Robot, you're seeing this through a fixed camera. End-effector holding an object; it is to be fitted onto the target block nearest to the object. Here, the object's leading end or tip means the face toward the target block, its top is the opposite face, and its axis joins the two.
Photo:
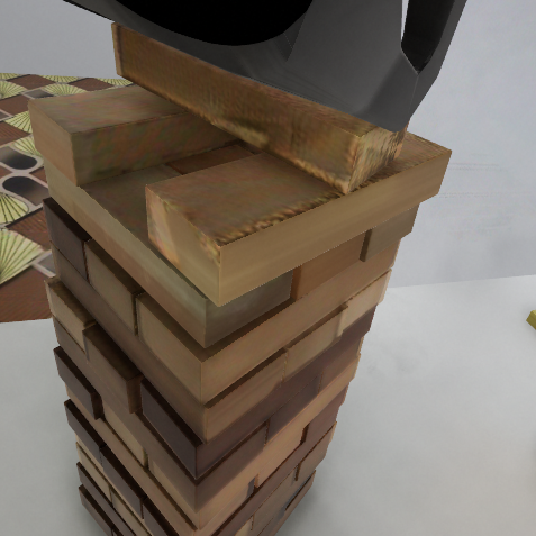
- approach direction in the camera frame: [-0.13, 0.83, 0.54]
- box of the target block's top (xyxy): [169, 143, 309, 211]
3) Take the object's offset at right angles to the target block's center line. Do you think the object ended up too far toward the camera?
No
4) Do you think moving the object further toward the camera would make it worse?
No
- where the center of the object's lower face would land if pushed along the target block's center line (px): (244, 171)
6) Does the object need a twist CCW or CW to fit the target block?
It needs a 7.8° twist CW.
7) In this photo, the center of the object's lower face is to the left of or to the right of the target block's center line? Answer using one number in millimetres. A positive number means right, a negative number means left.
1.2
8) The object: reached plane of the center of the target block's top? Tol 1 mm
no
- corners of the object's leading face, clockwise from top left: (115, 74), (183, 58), (399, 156), (346, 195)
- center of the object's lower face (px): (249, 113)
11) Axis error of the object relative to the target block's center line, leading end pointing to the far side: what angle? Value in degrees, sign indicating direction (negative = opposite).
4.9
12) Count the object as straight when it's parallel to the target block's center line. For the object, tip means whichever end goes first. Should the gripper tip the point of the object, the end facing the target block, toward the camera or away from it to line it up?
Toward the camera
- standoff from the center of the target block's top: 15.5 mm
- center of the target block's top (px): (239, 173)
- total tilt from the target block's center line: 4.9°
